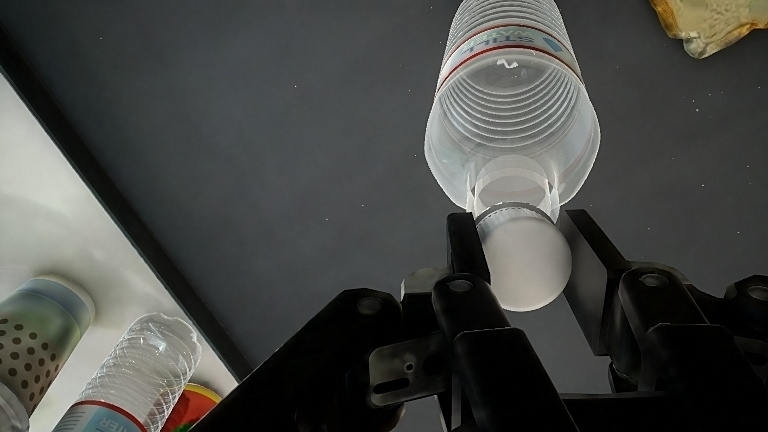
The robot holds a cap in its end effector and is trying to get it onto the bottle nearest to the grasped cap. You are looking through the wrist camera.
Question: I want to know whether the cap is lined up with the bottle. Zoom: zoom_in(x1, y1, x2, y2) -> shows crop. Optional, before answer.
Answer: zoom_in(450, 140, 630, 320)
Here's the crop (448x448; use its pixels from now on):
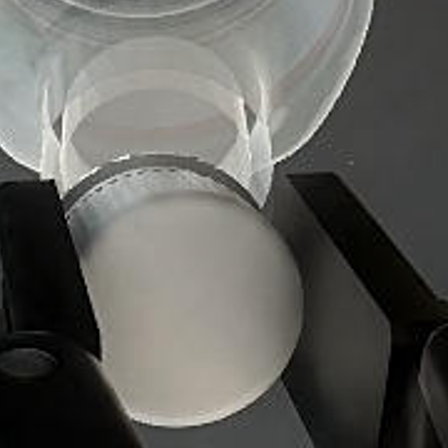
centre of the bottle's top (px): [155, 171]
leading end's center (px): [152, 270]
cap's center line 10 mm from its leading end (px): [169, 295]
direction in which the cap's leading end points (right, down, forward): [0.01, -0.21, 0.98]
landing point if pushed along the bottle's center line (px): [150, 206]
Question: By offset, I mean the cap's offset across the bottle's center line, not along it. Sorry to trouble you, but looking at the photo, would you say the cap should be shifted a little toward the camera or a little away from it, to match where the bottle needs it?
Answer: toward
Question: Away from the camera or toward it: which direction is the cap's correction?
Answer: Toward the camera.
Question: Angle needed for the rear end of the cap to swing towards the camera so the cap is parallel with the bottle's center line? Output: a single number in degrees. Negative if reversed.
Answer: -18
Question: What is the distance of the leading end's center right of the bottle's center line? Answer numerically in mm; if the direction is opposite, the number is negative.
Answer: -1
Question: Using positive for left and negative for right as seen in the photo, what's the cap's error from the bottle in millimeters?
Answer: +1 mm
